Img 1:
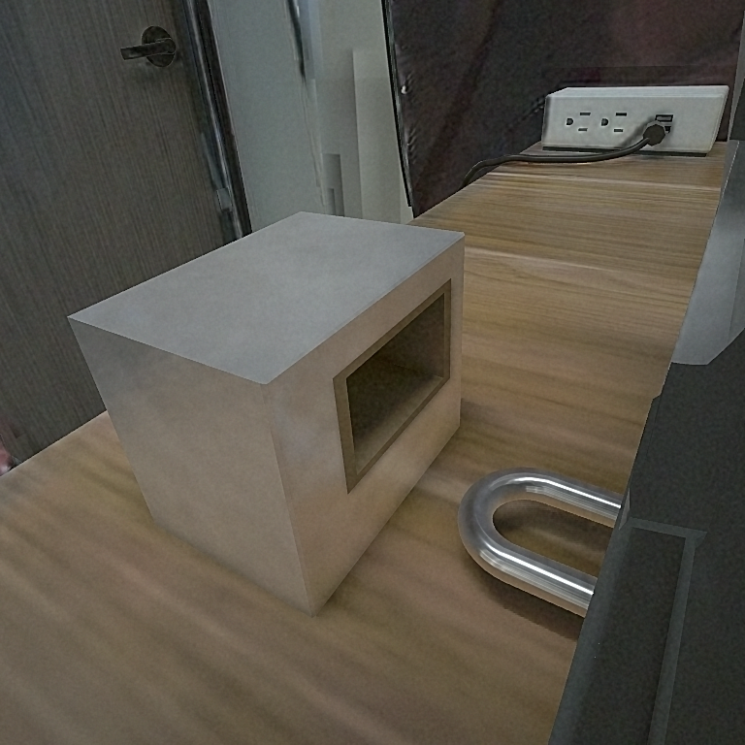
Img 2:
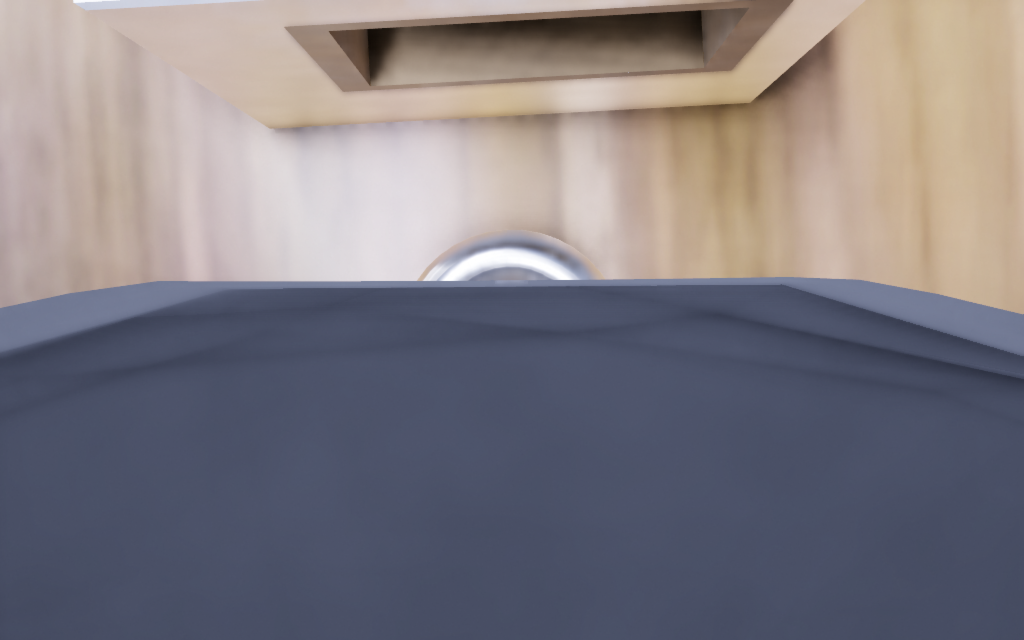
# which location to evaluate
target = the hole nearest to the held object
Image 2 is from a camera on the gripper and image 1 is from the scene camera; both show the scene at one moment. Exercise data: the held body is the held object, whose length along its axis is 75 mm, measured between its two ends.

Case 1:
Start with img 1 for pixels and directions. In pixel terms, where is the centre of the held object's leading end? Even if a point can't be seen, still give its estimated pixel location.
(463, 497)

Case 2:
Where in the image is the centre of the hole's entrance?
(403, 378)

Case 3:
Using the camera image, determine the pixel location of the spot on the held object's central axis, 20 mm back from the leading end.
(545, 528)

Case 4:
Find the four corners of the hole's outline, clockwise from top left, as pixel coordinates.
(345, 378), (444, 292), (443, 378), (357, 475)

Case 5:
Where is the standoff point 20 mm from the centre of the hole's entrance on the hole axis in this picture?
(481, 400)

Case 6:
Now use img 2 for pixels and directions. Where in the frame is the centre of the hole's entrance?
(537, 51)

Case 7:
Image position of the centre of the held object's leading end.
(505, 229)

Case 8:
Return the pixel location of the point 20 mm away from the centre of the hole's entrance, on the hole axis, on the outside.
(545, 220)

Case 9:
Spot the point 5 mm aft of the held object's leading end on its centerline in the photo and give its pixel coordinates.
(507, 263)

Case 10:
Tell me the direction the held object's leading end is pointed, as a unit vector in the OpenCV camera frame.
[-0.05, -1.00, -0.01]

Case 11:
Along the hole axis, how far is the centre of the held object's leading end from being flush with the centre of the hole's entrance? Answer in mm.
19 mm

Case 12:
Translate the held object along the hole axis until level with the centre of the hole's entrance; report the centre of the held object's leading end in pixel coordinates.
(498, 99)

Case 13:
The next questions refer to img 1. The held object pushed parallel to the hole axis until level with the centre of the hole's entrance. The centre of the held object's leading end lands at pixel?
(396, 471)

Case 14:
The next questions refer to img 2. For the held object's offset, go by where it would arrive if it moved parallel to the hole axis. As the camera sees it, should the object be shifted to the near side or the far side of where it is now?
the near side

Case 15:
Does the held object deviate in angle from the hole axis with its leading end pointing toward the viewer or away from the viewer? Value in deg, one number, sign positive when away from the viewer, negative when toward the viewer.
0

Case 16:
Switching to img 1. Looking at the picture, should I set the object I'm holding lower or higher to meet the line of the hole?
higher

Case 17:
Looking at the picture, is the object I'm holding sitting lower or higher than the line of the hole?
lower
